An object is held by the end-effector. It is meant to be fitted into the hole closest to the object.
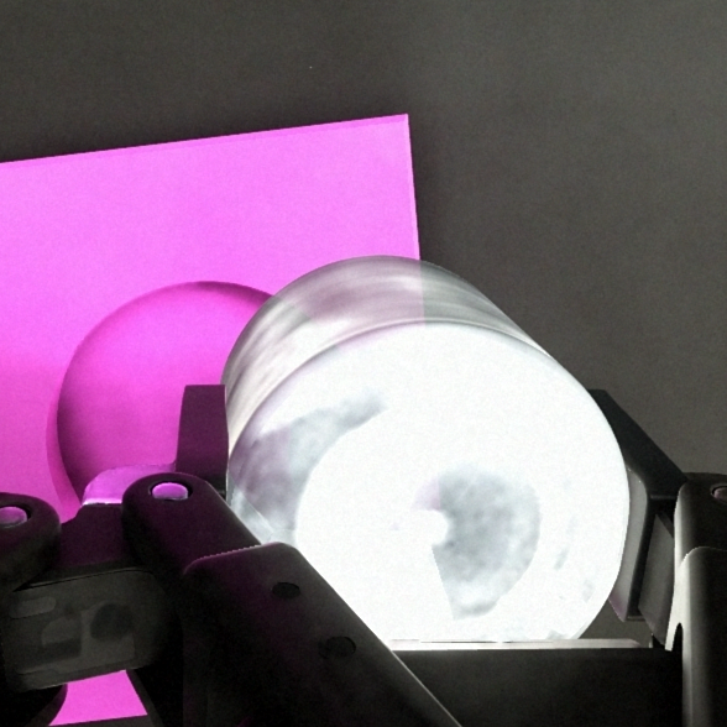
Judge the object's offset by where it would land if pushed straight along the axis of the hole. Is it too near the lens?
Yes
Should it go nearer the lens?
No
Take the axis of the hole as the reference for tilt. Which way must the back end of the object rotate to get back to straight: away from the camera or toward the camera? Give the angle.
Toward the camera, 4°
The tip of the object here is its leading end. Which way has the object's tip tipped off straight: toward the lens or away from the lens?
Toward the lens, by 4°.
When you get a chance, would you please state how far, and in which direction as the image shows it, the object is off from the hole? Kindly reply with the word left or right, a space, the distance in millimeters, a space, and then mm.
right 32.0 mm
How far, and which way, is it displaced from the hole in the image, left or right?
32.0 mm right
